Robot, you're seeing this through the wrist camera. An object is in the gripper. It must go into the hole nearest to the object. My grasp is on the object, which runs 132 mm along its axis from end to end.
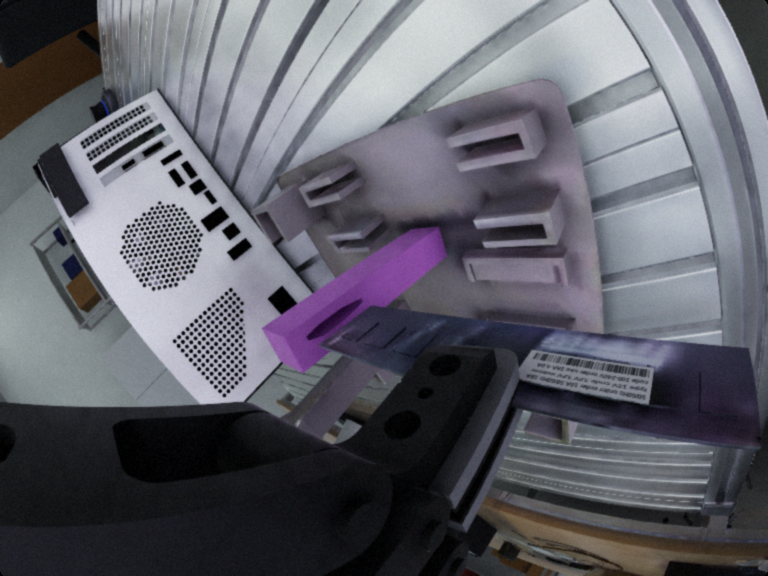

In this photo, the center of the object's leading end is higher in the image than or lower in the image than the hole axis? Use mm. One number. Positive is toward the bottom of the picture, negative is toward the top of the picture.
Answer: 1.7
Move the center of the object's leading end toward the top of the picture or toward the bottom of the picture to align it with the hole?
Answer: Up
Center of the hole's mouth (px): (336, 318)
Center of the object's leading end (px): (346, 325)
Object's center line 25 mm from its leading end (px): (391, 335)
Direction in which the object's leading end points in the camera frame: [-0.69, -0.06, 0.72]
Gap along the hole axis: 7.7 mm
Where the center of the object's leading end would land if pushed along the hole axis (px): (335, 322)
